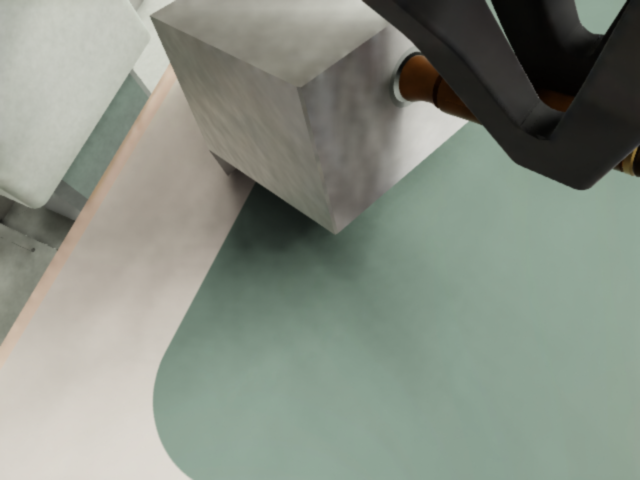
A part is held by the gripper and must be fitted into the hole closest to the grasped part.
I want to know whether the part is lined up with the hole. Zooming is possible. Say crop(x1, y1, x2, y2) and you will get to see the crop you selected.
crop(350, 40, 460, 150)
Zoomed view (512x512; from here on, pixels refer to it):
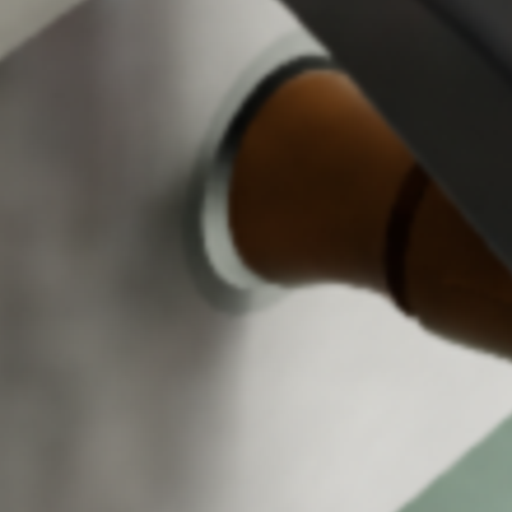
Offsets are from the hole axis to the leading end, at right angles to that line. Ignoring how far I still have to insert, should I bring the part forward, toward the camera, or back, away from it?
I should bring it back.
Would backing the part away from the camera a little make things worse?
No
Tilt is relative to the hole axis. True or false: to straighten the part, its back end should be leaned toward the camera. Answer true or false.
false
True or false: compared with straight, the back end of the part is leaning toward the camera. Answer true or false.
true
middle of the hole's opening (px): (282, 173)
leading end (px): (291, 175)
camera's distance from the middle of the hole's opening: 13.2 cm
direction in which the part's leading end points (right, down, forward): [-0.65, -0.41, 0.64]
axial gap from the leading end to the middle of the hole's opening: 0.0041 m
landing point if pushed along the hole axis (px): (223, 148)
